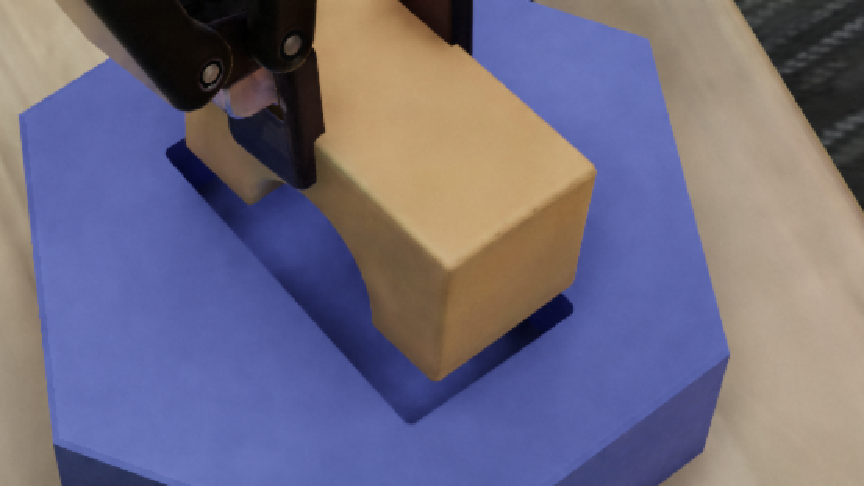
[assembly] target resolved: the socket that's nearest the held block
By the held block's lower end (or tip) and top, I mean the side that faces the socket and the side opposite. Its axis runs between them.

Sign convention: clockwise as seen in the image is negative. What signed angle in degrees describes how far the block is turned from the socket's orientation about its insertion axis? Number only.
3.3
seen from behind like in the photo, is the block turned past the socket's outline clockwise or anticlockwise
anticlockwise
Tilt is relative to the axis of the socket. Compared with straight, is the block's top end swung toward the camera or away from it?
The top end is swung away from the camera.
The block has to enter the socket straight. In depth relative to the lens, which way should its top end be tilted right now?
Toward the lens
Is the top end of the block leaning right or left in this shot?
Right.
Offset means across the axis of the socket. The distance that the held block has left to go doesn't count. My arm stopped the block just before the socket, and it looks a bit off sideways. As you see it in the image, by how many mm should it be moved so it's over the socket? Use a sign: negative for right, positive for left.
+2.1 mm
